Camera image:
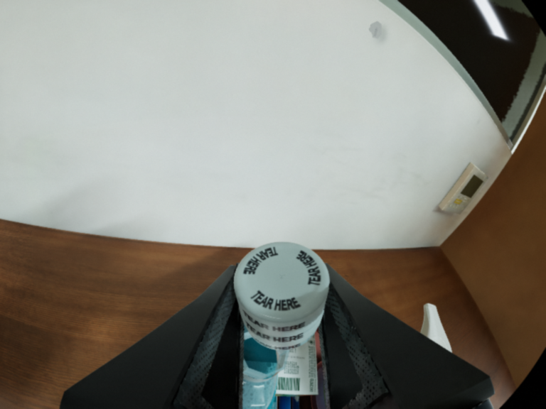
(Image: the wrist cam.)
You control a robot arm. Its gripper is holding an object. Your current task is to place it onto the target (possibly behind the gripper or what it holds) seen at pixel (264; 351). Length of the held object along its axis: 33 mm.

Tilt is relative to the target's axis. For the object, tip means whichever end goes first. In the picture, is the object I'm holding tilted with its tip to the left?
No
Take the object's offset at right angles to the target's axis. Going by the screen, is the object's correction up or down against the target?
The correction is down on the screen.
